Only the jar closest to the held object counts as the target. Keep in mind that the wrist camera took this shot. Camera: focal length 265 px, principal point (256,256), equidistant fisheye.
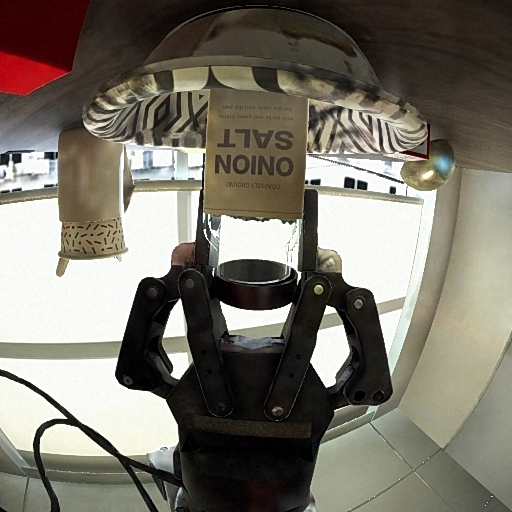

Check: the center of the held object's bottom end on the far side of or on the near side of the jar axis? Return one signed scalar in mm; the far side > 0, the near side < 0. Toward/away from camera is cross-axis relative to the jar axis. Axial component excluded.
5.4
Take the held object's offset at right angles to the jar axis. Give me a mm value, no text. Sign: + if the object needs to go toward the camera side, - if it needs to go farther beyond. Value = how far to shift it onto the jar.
5.4
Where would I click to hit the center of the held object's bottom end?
(256,270)
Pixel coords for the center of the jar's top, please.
(251,269)
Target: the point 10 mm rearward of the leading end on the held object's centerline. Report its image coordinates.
(255,288)
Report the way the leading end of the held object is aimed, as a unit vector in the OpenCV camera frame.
[0.05, -0.96, -0.27]
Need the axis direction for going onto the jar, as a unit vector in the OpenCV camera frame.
[0.05, -0.96, -0.27]
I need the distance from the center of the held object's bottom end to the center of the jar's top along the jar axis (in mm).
2.4
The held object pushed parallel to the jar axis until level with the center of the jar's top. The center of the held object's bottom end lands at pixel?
(256,266)
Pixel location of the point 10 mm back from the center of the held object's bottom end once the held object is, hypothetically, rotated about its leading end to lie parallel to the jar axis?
(255,288)
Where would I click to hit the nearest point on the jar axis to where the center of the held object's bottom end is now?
(251,273)
